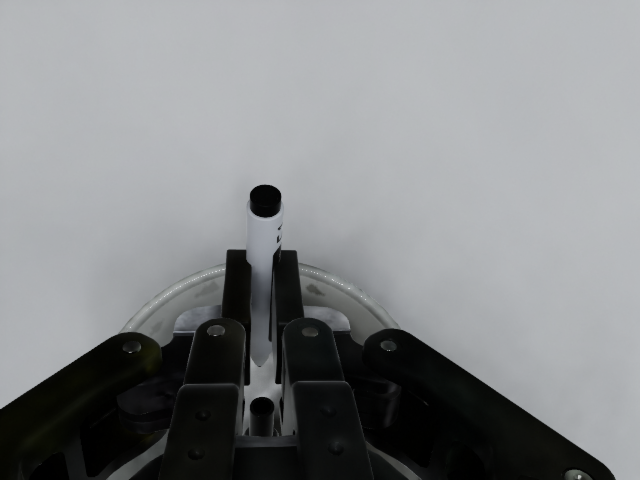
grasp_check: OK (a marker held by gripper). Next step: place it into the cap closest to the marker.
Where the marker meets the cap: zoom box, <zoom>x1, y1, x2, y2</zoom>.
<zoom>150, 280, 350, 480</zoom>
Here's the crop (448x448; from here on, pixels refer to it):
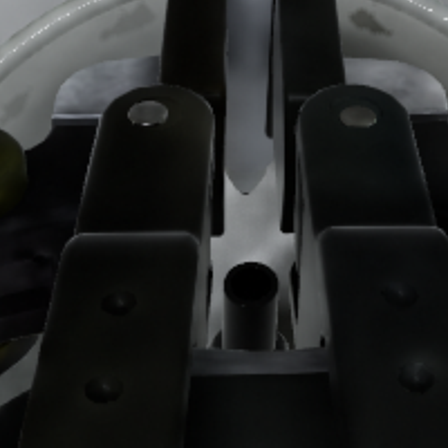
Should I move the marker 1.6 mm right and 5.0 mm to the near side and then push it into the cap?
Not yet. That move goes the wrong way. Swing the marker's rear end 12 degrees to the far side, pivoting on its leading end. Shift the marker 1.6 mm right and 5.0 mm to the far side. Then guide it straight in.
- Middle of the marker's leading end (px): (245, 193)
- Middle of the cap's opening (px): (251, 283)
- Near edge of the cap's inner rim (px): (250, 300)
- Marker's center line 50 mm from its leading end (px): (251, 18)
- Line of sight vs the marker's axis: 28 degrees
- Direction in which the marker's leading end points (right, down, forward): [-0.09, 0.64, 0.76]
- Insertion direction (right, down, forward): [-0.08, 0.79, 0.61]
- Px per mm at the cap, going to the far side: 4.6
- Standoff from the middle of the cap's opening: 30.7 mm
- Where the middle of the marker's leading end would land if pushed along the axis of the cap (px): (241, 307)
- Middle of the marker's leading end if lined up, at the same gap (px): (255, 170)
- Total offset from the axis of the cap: 5.3 mm
